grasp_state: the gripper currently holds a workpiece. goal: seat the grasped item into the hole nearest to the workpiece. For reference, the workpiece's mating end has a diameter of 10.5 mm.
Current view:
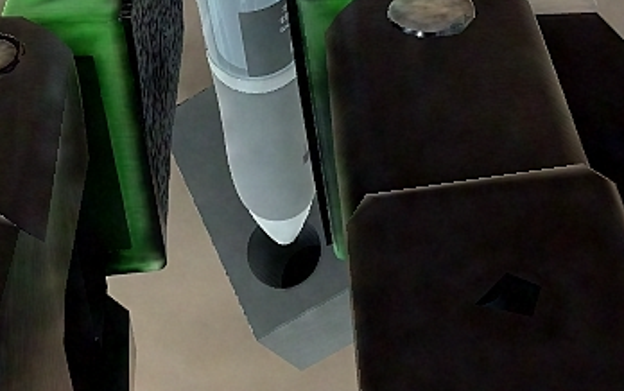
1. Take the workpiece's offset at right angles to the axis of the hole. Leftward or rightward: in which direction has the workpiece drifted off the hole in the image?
Rightward
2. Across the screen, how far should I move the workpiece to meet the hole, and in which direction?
4.1 mm to the left
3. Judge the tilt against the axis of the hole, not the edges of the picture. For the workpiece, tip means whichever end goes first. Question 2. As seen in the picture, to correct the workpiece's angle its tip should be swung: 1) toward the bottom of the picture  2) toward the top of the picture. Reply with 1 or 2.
2
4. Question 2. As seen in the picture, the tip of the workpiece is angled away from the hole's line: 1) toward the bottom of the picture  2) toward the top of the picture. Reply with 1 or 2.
1
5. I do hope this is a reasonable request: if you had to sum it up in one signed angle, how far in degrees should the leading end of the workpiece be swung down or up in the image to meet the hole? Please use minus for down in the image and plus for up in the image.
+6.5°
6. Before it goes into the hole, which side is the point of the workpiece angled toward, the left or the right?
It's angled toward the left.
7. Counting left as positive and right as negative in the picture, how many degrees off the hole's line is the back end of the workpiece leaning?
-13.0°
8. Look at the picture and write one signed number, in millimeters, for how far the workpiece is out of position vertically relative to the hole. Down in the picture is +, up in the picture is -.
+1.6 mm
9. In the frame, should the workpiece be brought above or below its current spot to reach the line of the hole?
Above
